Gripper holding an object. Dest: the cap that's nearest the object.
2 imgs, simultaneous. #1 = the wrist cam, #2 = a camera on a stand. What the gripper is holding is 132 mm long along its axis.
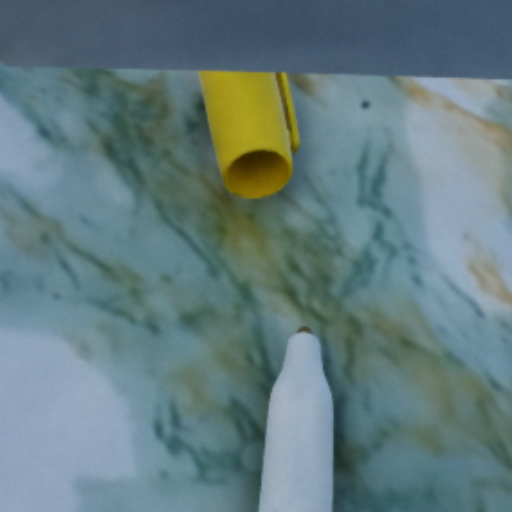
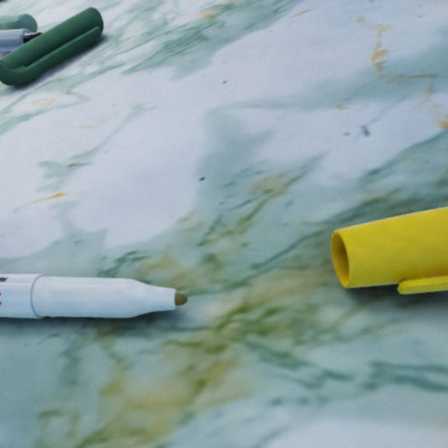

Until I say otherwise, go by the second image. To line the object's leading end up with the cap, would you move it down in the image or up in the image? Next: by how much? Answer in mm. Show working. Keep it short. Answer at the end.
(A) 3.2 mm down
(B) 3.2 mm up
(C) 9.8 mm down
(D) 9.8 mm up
Leading end at (187, 299), cap at (340, 259)
Gap along the axis ≈ 27.4 mm
Pushed straight in, it lands at (343, 276)
Its miss has a component of 17.8 px down in the image
Scale that way ≈ 5.63 px/mm
Offset = 17.8 / 5.63 = 3.2 mm
=> B
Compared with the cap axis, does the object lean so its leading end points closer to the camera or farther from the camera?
Closer
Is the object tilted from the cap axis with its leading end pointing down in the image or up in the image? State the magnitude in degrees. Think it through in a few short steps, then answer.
Leading end at (187, 299)
30 mm back along its center line: (52, 296)
If it were straight, that would be at (45, 320)
The difference has a component of 22.9 px up in the image
At about 4.59 px/mm, that's 22.9 / 4.59 = 5.0 mm
Its back end leans asin(5.0 / 30) = 10° that way, so its leading end points down in the image
=> 10° down
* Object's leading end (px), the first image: (304, 327)
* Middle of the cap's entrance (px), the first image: (258, 174)
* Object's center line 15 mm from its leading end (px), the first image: (300, 418)
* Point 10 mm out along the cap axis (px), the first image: (268, 223)
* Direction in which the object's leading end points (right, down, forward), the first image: [0.09, -0.79, 0.61]
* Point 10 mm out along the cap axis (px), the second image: (280, 268)
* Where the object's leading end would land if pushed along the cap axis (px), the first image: (272, 183)
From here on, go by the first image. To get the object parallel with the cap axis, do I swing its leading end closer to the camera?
Yes
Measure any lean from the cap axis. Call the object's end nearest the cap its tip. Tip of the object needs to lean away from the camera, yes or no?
No
